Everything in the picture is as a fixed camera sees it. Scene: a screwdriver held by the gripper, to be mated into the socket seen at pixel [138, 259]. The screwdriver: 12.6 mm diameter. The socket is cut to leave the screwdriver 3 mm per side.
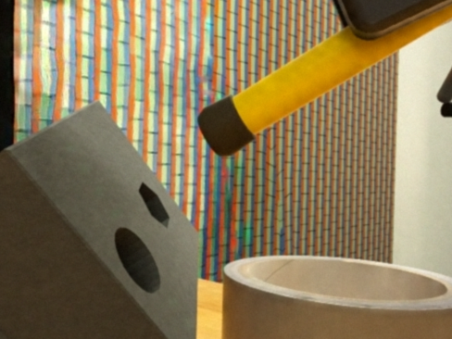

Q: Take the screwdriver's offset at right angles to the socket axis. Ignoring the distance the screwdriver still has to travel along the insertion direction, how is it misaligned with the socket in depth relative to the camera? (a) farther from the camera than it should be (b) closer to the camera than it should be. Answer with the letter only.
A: b
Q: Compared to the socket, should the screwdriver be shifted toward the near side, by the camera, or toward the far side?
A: Toward the far side, 2.5 mm.
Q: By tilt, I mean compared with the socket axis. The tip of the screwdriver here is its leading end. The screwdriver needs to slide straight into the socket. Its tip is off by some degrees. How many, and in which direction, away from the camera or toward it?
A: 9 degrees, away from the camera.
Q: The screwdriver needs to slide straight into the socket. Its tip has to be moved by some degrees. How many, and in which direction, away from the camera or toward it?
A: 9 degrees, toward the camera.
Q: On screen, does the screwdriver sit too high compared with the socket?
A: Yes
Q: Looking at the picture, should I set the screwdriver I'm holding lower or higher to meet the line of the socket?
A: lower
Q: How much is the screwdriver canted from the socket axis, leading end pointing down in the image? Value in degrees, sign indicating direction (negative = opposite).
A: -3
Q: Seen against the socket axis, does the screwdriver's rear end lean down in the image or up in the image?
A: Down
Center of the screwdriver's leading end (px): (210, 136)
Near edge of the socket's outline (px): (126, 270)
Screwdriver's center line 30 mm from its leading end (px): (334, 61)
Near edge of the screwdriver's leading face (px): (203, 138)
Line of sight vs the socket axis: 66 deg
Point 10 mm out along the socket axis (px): (170, 239)
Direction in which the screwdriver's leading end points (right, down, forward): [-0.80, 0.46, 0.38]
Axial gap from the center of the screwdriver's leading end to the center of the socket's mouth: 32.4 mm
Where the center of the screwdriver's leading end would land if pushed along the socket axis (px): (101, 209)
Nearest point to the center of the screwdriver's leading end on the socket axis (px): (248, 191)
